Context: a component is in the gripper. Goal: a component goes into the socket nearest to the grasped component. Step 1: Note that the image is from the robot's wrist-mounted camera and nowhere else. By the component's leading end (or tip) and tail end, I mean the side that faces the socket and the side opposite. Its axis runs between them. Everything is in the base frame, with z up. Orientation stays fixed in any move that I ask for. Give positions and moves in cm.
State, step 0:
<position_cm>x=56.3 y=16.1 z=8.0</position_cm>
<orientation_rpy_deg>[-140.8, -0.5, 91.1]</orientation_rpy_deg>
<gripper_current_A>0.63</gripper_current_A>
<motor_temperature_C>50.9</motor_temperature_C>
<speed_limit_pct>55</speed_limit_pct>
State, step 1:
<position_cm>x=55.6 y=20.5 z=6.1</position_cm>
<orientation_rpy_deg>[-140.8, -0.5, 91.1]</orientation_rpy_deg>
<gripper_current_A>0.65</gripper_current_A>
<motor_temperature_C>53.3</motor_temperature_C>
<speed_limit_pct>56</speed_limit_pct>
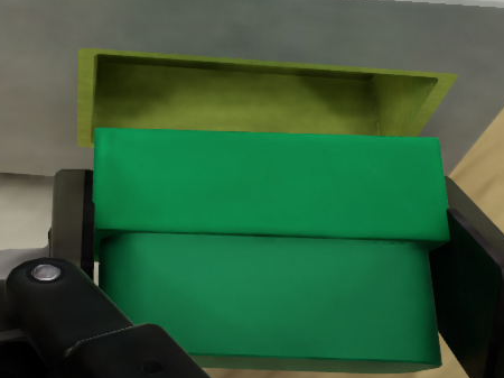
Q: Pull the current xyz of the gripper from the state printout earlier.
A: x=55.6 y=20.5 z=6.1
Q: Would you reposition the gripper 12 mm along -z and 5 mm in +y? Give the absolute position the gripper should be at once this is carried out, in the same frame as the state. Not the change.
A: x=55.6 y=21.0 z=4.9
